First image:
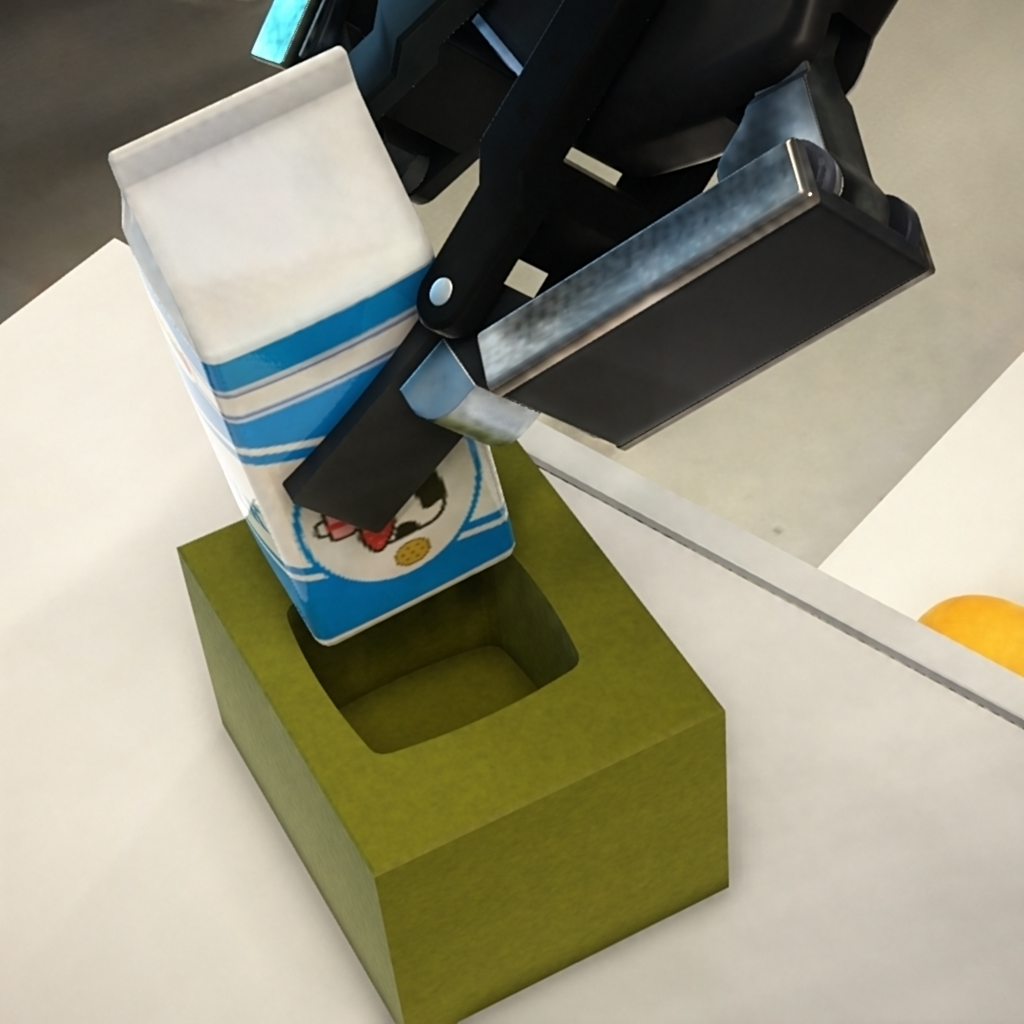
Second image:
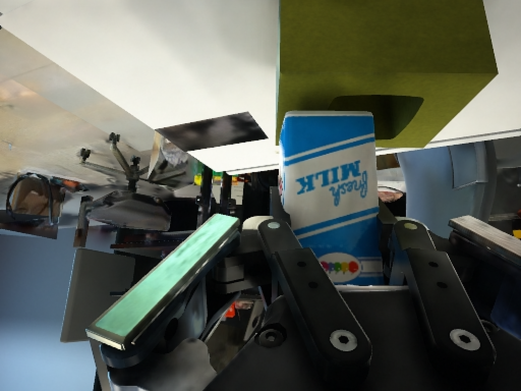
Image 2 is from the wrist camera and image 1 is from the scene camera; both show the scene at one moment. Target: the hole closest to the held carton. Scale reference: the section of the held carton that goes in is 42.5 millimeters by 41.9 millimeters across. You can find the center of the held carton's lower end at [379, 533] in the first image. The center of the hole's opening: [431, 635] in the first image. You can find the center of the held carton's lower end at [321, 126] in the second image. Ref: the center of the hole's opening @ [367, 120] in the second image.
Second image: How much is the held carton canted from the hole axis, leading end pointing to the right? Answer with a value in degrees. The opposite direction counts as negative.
0

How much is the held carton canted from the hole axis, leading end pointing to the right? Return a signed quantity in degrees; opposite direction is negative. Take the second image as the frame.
0

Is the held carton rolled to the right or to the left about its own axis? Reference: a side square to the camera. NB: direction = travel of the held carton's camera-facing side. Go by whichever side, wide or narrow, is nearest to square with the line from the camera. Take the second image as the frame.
right

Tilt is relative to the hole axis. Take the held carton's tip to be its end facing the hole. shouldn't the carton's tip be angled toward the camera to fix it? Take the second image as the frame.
no

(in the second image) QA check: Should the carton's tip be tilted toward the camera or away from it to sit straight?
The tip should be tilted 7° away from the camera.

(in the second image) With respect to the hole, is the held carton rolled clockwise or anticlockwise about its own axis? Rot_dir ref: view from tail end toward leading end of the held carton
clockwise

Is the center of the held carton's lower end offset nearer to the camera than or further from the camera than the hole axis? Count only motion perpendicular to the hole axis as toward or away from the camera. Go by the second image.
nearer

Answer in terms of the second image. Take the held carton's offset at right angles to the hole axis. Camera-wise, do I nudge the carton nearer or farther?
farther

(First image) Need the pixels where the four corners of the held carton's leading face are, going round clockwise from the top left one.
[242, 513], [430, 419], [521, 554], [325, 655]

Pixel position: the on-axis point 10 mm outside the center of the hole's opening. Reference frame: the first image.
[425, 598]

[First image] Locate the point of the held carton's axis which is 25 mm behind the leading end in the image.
[348, 446]

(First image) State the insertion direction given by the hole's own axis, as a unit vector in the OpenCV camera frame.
[0.08, 0.68, 0.73]

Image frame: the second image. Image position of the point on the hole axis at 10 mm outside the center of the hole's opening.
[368, 138]

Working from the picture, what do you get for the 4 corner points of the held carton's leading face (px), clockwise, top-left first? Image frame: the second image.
[285, 109], [374, 109], [349, 140], [279, 140]

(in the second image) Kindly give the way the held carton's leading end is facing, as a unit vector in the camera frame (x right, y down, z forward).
[0.00, -0.98, 0.18]

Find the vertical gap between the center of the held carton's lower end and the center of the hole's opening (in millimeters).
5 mm

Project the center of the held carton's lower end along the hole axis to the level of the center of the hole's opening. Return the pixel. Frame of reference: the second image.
[320, 118]

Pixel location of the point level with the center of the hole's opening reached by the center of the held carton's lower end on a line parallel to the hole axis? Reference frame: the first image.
[382, 550]

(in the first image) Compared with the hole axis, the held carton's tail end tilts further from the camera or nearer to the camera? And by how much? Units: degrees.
nearer, 4°

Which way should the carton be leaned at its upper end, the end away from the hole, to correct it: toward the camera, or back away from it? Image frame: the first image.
Back away from it
